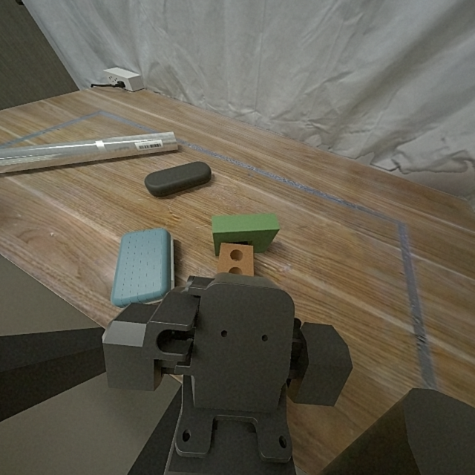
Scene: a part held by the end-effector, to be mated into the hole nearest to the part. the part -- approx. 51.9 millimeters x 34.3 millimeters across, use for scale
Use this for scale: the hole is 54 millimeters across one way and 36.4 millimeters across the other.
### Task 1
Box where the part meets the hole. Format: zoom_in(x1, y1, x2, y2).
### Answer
zoom_in(190, 200, 290, 300)
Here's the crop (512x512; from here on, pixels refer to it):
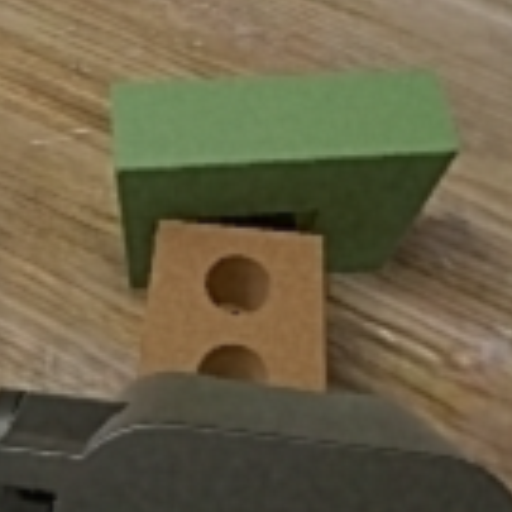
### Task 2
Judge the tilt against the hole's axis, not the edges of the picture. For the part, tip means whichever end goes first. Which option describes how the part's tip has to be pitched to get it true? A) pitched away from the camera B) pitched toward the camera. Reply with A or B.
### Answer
B
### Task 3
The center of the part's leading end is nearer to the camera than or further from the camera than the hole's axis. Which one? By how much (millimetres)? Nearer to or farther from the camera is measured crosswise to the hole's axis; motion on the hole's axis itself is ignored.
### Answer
Unclear from this view: probably between 15.0 mm nearer and 2.0 mm nearer. I'd look again from closer, or from another side.
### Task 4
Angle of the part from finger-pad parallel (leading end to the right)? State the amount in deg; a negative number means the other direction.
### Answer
-2
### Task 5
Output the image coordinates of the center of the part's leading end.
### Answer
[236, 254]
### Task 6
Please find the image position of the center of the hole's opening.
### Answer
[233, 239]
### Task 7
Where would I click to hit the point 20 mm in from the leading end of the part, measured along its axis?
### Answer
[232, 308]
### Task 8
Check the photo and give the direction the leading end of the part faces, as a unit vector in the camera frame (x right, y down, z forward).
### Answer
[0.05, -0.81, 0.58]
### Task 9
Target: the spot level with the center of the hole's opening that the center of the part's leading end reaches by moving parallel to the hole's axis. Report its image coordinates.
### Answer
[233, 232]
